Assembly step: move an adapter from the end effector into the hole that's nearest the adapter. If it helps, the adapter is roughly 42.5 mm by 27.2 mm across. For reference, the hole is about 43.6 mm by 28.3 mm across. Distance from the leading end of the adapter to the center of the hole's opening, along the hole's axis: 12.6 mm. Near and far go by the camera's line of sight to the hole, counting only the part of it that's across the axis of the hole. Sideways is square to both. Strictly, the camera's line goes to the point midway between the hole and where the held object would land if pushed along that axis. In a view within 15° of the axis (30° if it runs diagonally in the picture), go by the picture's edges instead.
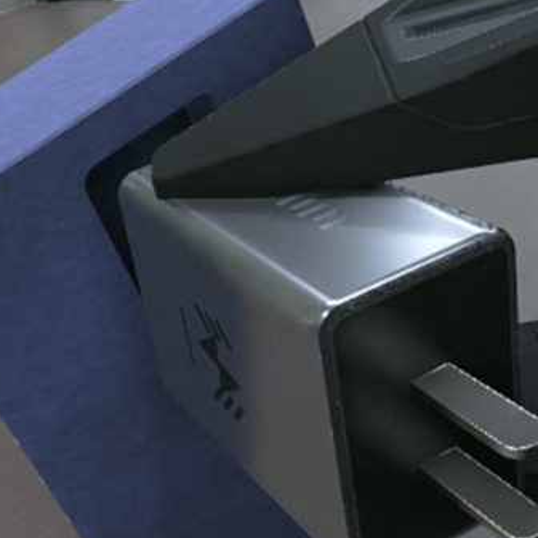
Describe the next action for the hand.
Turn the adapter 12° anticlockwise, as seen from its rear end. Shift the adapter 3.0 mm toward the top of the picture and 2.6 mm away from the viewer. Then guide it straight in.
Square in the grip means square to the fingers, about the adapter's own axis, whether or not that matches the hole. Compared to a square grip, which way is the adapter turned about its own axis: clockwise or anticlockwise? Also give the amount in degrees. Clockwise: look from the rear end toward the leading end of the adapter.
Clockwise, 5°
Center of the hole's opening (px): (194, 231)
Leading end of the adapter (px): (212, 263)
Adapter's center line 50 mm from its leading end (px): (422, 411)
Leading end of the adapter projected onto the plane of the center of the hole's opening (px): (175, 239)
